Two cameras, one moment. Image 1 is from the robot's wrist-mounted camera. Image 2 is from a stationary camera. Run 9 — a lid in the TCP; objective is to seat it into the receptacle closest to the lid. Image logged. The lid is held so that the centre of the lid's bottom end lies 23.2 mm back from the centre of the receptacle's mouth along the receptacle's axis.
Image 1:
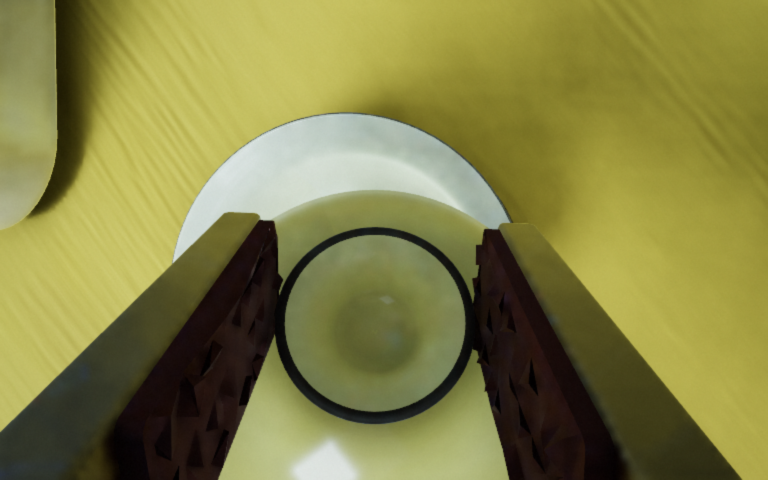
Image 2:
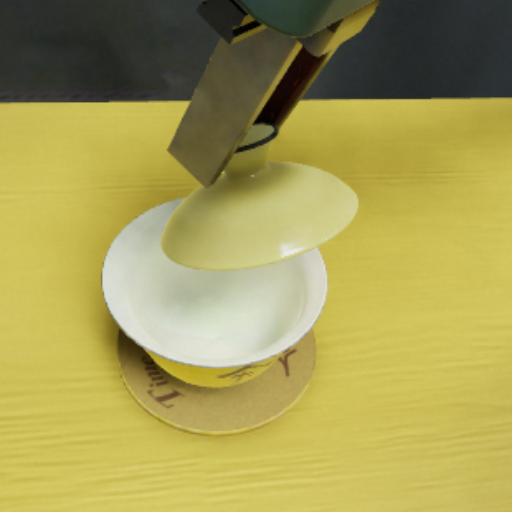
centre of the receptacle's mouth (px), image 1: (339, 294)
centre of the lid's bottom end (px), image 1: (374, 358)
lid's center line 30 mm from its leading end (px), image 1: (375, 318)
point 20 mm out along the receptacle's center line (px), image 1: (317, 305)
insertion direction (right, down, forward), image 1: [0.14, 0.00, 0.99]
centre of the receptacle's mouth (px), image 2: (217, 271)
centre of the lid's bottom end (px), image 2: (257, 219)
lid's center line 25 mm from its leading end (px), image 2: (242, 154)
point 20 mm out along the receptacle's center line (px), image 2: (218, 235)
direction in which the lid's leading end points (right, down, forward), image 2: [0.21, 0.79, 0.57]
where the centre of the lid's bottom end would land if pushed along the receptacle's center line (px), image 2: (253, 261)
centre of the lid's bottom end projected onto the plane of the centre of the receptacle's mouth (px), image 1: (389, 336)
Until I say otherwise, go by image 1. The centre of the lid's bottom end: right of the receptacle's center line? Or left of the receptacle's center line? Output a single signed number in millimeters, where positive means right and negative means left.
12
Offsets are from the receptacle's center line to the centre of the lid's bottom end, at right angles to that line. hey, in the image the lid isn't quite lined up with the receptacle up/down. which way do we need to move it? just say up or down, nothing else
up
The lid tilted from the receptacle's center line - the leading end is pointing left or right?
left
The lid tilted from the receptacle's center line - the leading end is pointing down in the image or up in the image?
down
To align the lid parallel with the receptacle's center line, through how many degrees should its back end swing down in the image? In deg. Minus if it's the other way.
24
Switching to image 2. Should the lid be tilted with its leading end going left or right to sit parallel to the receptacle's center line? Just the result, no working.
left
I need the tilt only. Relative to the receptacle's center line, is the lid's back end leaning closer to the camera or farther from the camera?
farther
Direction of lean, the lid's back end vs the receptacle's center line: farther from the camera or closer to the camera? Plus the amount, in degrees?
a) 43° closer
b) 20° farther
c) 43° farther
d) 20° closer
b
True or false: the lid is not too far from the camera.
False
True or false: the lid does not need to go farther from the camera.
True
